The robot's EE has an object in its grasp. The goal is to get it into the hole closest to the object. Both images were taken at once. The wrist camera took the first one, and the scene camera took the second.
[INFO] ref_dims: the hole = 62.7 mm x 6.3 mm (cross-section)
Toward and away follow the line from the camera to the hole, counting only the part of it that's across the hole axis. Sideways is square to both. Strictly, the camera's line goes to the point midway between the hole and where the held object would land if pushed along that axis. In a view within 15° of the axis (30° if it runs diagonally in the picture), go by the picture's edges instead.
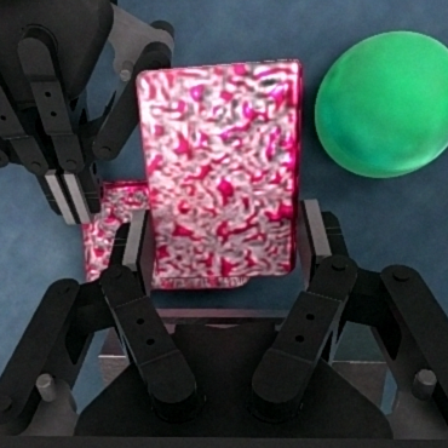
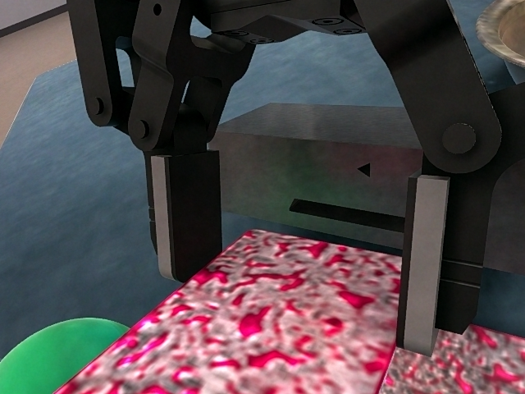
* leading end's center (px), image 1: (226, 276)
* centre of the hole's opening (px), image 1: (218, 320)
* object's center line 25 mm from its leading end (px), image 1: (224, 226)
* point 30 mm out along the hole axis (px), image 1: (216, 265)
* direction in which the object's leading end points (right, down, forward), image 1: [0.10, 0.86, 0.50]
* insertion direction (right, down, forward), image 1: [0.09, 0.87, 0.49]
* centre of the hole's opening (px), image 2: (364, 217)
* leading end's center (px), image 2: (325, 246)
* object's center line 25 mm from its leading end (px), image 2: (290, 291)
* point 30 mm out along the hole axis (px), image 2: (333, 261)
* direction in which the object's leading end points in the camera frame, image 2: [0.52, -0.39, 0.76]
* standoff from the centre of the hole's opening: 25.2 mm
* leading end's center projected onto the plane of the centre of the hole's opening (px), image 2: (352, 212)
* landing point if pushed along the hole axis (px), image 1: (227, 322)
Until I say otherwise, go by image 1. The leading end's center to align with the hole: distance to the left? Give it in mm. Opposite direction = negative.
4.3
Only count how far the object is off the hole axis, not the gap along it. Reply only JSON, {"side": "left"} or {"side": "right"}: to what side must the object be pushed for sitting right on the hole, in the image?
{"side": "left"}
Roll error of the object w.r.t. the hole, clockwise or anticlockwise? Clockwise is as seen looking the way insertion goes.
anticlockwise
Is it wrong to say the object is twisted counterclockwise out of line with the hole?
No
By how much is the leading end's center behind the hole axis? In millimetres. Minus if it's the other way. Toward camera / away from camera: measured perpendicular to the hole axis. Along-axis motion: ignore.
-1.7
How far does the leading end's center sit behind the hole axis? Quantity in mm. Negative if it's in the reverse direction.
-1.7
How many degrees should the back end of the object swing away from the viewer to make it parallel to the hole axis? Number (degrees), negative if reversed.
0
